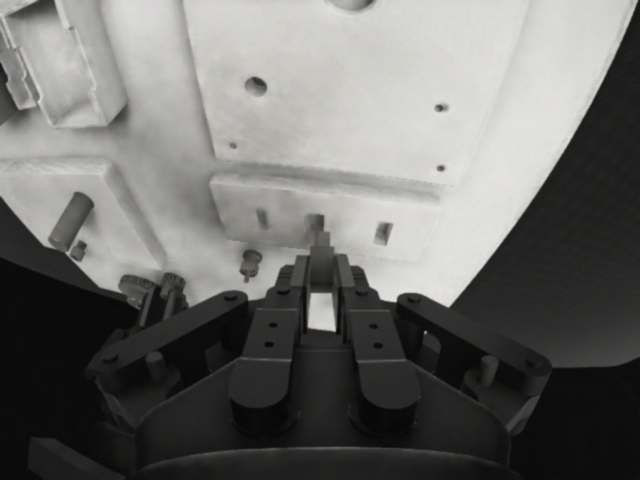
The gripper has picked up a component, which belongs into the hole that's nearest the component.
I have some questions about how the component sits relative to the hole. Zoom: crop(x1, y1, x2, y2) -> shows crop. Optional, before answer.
crop(280, 190, 390, 300)
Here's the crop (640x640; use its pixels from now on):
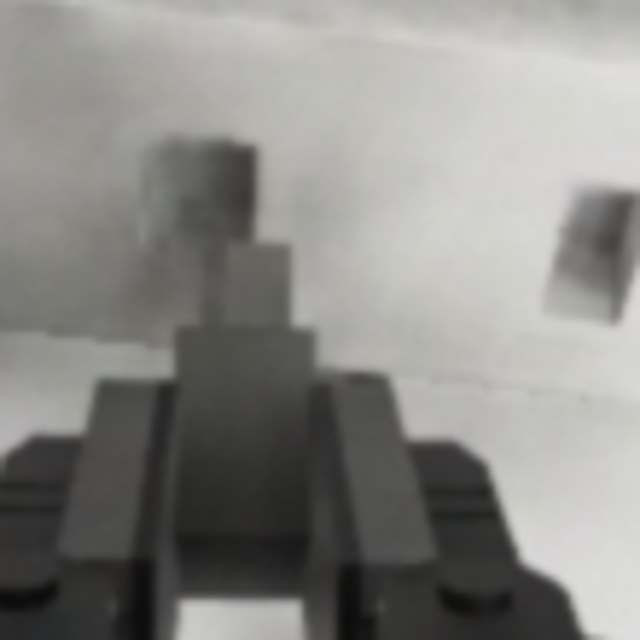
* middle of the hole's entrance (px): [197, 208]
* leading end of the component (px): [245, 280]
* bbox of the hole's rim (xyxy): [139, 138, 257, 276]
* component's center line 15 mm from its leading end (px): [243, 439]
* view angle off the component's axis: 66°
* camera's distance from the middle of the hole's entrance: 17.7 cm
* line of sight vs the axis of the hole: 53°
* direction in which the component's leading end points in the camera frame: [0.02, -0.92, 0.40]
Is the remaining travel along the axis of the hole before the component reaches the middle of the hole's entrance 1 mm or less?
no
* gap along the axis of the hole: 7.3 mm
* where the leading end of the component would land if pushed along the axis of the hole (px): [255, 216]
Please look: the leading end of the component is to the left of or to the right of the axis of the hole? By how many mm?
5.4 mm right
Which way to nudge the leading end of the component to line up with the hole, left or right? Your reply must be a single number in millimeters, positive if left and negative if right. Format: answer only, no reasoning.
5.4
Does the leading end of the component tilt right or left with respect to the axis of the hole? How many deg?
7° left
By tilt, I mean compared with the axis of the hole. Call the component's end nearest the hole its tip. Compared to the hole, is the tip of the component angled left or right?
Left.
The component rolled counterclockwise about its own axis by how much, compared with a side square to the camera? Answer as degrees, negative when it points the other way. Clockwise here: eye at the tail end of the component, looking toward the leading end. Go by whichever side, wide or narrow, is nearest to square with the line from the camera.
0
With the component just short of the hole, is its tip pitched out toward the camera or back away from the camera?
Out toward the camera
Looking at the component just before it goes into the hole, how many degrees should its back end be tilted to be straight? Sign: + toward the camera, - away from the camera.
+11°
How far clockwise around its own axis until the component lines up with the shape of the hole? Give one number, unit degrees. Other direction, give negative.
0
